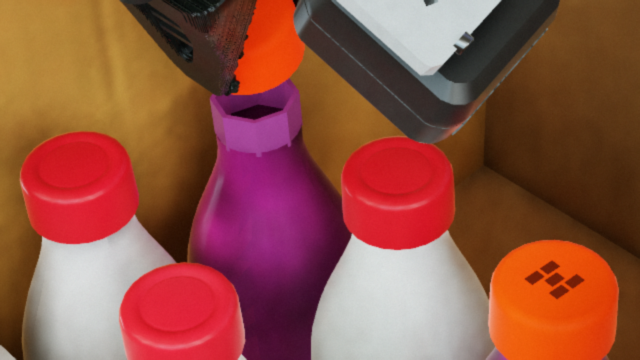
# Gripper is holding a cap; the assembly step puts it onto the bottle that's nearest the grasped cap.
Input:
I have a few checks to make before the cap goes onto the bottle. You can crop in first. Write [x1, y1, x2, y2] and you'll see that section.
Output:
[140, 0, 310, 170]
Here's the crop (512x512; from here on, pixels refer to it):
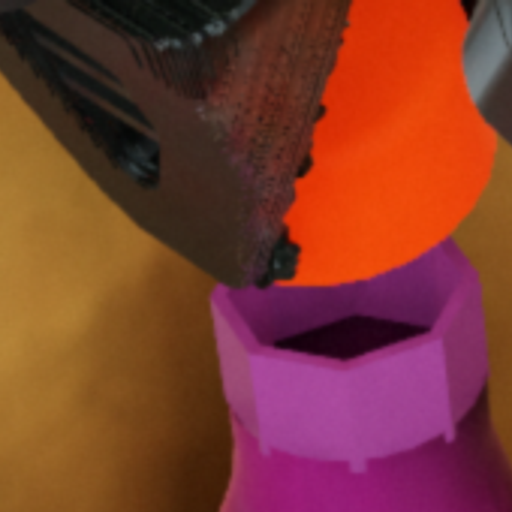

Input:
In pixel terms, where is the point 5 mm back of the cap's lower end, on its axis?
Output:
[322, 120]

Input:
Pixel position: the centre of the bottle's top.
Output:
[344, 285]

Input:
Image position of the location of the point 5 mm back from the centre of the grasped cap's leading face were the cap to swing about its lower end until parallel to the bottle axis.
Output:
[327, 112]

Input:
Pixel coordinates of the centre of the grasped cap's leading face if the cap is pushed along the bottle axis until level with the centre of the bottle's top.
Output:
[346, 267]

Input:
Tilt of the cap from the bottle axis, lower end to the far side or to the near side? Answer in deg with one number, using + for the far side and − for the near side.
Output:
12

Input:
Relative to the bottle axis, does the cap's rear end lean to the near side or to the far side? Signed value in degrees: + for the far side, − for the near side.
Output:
-12

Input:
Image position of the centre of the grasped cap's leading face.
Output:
[332, 156]

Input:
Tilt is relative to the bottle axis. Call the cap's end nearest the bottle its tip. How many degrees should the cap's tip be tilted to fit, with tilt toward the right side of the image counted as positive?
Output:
-6°

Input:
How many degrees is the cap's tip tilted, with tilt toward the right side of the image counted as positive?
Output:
6°

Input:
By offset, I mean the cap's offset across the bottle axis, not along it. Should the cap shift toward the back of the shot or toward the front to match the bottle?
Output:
Toward the front

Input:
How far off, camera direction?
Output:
2.6 mm too far from the camera.

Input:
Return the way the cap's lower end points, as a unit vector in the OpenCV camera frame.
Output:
[0.15, 0.58, 0.80]
